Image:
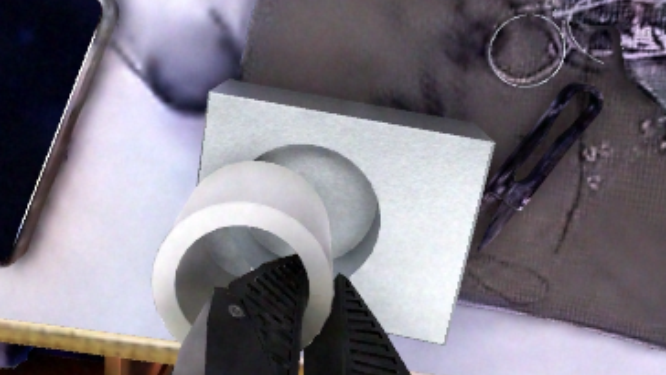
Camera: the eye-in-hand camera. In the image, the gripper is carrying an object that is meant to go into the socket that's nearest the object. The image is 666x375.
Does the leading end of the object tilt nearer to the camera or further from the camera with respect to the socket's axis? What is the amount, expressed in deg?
0 degrees

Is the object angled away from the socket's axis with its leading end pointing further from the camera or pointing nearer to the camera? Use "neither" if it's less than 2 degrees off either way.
neither

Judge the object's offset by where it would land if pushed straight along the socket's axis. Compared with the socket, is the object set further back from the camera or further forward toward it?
Further back

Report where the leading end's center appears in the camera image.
(255, 230)

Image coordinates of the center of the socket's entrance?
(302, 218)

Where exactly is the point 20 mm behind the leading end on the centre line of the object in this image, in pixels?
(250, 253)

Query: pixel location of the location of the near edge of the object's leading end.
(275, 163)

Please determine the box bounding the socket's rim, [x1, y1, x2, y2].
[227, 143, 380, 288]

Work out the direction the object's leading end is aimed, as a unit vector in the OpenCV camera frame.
[0.04, -0.20, 0.98]

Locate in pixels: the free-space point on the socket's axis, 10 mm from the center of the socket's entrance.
(300, 227)

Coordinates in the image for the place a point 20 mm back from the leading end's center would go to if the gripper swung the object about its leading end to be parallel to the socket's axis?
(247, 252)

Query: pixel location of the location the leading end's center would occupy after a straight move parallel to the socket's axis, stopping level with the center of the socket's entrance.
(258, 224)
